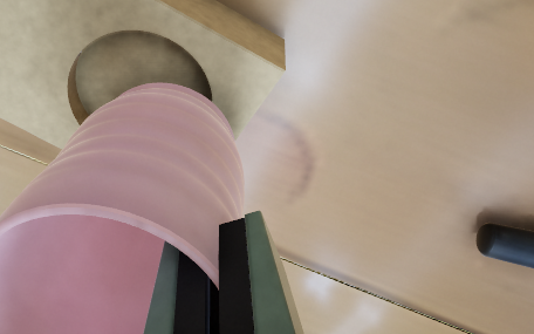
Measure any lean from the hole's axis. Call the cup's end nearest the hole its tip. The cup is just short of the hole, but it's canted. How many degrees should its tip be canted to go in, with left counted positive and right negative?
+2°

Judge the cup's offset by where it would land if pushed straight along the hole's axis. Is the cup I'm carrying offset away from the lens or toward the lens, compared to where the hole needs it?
It's offset away from the lens.

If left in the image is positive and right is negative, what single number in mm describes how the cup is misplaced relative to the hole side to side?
-18.2 mm

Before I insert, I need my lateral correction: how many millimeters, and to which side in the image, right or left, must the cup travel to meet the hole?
18.2 mm, left

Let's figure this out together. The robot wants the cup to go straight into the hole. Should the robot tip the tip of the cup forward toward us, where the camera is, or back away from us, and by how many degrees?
Forward toward us, 2 degrees.
